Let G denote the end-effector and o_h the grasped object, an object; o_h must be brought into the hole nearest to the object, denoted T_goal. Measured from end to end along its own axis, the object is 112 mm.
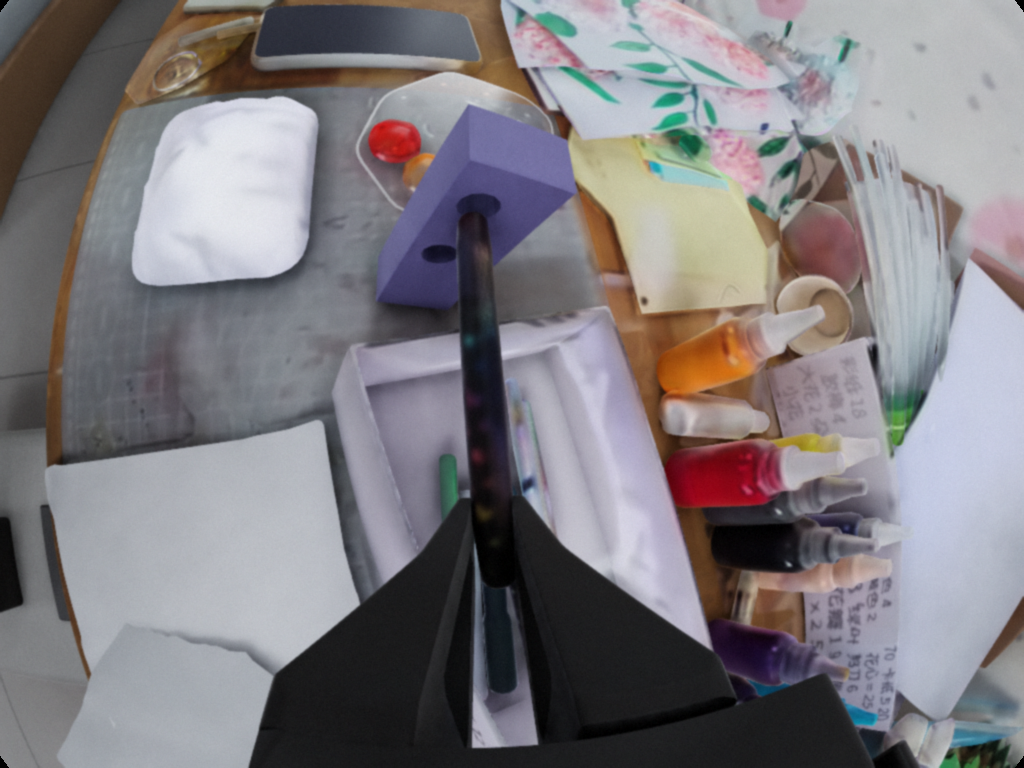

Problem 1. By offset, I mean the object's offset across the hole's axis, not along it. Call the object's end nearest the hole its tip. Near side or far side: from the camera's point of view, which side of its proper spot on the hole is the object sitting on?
Far side
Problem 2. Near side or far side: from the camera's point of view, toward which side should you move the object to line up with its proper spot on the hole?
Near side
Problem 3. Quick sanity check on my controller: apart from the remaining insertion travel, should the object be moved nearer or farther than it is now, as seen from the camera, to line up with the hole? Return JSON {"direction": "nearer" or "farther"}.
{"direction": "nearer"}
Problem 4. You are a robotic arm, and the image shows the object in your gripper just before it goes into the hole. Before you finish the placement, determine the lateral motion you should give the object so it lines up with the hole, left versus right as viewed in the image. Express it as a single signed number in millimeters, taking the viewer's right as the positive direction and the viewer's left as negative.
+2.1 mm
